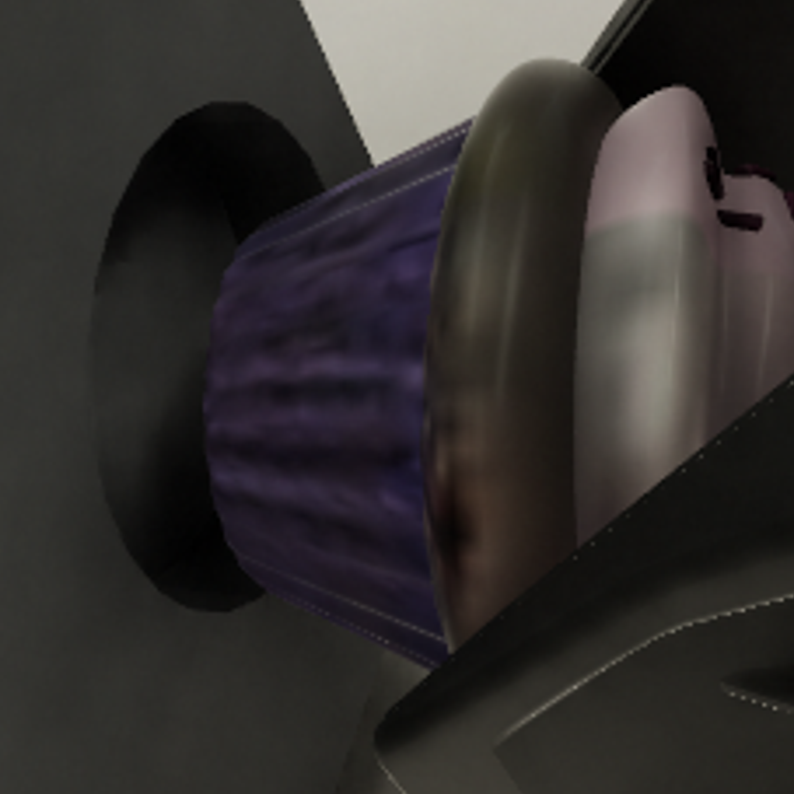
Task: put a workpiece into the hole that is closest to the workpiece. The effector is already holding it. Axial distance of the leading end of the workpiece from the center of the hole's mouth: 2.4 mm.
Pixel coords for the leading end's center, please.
[264, 408]
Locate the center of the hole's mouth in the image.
[238, 360]
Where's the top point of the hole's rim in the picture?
[250, 103]
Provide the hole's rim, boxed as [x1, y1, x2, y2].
[86, 100, 353, 612]
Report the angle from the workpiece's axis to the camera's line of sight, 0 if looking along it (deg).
70°
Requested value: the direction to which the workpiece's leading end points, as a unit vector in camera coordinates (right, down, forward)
[-0.96, -0.01, 0.29]
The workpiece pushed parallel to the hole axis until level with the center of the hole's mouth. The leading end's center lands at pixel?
[239, 406]
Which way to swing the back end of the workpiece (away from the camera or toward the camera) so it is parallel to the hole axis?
toward
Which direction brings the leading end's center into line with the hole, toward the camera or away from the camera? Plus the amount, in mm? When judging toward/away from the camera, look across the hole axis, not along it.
toward, 0.6 mm
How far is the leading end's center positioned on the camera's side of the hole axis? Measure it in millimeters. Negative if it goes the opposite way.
-0.6
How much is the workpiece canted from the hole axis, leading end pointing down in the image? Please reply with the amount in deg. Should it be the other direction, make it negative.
3
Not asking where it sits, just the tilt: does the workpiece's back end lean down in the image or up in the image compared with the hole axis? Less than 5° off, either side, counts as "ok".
ok
